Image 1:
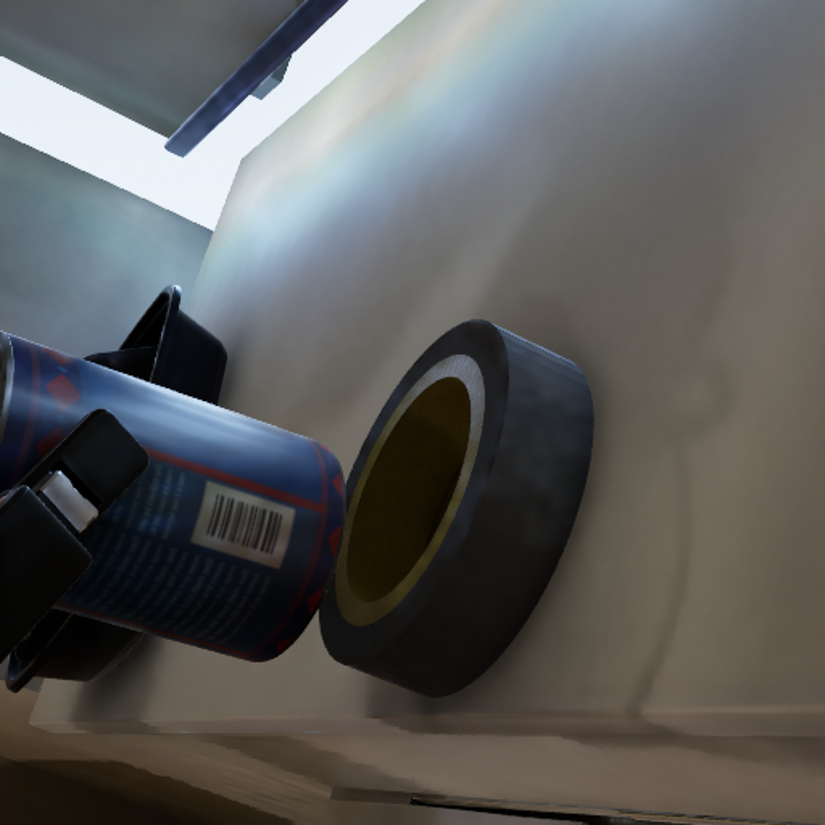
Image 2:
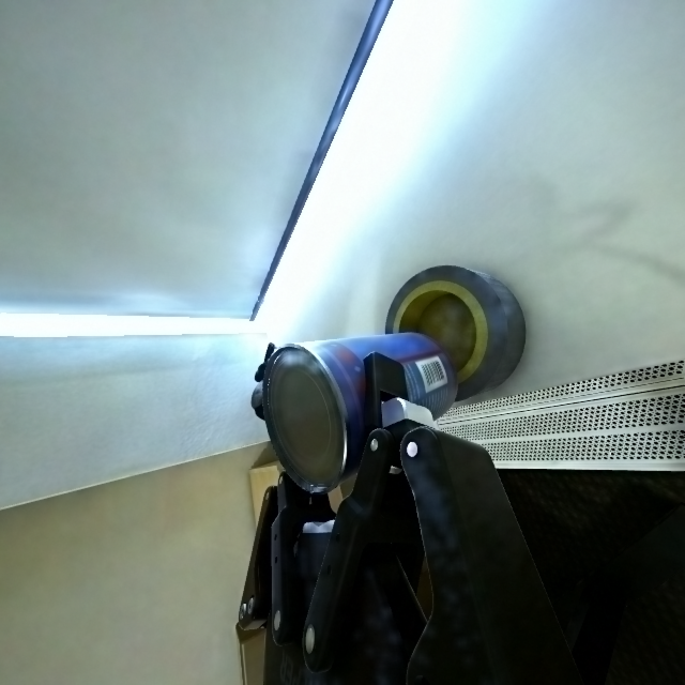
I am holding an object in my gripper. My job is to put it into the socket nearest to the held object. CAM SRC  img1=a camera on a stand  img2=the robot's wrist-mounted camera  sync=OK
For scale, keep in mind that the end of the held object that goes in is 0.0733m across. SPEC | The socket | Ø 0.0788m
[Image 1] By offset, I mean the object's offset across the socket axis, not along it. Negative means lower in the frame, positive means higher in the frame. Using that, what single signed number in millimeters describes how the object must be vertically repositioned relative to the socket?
+33.8 mm

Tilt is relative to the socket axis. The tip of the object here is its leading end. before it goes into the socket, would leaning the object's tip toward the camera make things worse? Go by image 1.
no

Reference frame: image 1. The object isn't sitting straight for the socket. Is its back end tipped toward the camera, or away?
Toward

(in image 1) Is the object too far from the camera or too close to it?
Too far from the camera, by 4.0 mm.

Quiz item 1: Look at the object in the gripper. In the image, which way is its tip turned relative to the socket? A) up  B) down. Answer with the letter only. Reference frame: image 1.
A

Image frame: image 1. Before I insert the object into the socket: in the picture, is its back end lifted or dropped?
Dropped
